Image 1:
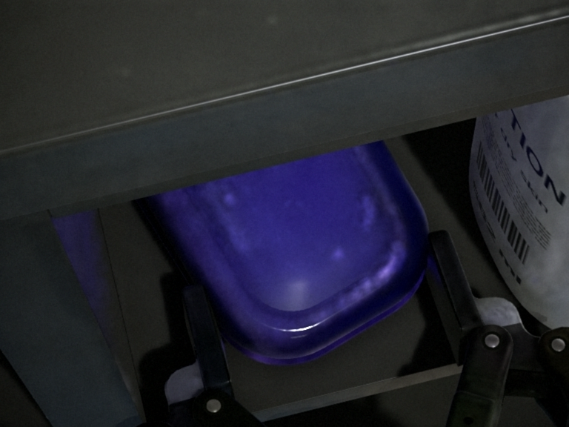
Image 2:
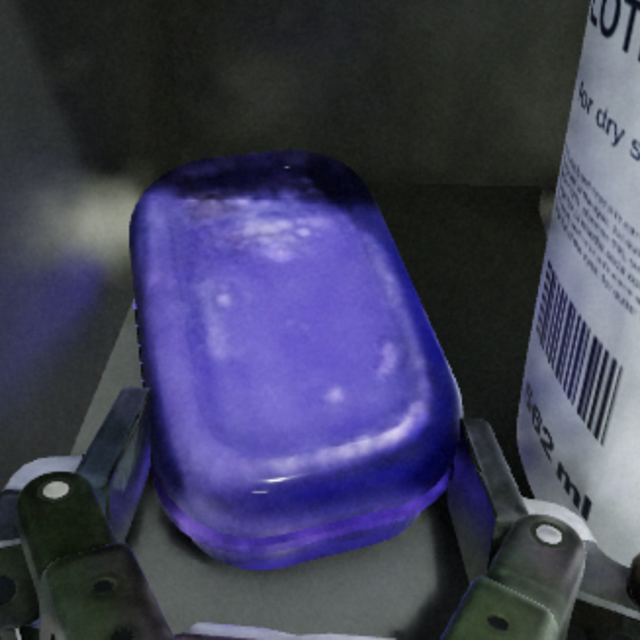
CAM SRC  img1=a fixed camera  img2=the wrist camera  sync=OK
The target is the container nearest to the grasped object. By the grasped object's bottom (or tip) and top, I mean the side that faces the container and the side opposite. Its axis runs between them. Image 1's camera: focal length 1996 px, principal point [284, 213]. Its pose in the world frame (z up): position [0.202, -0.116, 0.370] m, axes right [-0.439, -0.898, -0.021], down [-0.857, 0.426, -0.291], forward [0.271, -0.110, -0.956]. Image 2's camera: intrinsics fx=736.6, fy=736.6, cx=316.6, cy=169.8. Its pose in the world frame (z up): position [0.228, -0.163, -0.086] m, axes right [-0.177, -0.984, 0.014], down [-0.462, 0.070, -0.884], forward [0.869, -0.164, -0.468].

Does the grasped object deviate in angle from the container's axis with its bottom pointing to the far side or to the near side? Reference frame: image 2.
Far side

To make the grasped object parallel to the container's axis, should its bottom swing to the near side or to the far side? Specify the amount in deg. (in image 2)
Near side, 15°

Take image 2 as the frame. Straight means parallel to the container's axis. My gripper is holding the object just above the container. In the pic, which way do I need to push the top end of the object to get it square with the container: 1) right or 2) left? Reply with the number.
2

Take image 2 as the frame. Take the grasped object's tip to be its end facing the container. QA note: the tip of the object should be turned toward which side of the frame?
Right

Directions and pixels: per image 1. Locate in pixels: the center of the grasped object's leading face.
[266, 173]

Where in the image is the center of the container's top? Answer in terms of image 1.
[265, 187]

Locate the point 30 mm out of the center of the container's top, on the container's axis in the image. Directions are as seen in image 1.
[262, 156]

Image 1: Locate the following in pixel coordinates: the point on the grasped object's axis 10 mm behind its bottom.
[269, 170]

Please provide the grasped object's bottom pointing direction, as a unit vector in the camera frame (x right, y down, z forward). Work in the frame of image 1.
[-0.11, 0.06, 0.99]

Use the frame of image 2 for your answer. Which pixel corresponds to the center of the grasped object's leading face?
[280, 310]

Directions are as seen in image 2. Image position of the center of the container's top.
[278, 354]

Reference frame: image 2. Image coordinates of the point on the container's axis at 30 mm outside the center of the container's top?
[277, 262]

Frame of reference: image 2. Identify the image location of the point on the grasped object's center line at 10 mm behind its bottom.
[282, 286]

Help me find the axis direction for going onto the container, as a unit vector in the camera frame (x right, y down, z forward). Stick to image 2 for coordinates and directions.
[-0.01, 0.88, 0.47]

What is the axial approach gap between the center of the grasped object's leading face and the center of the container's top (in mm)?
15 mm

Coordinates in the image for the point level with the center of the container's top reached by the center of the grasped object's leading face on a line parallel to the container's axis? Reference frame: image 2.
[280, 355]

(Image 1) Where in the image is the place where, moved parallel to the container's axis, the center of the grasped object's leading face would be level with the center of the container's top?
[267, 188]
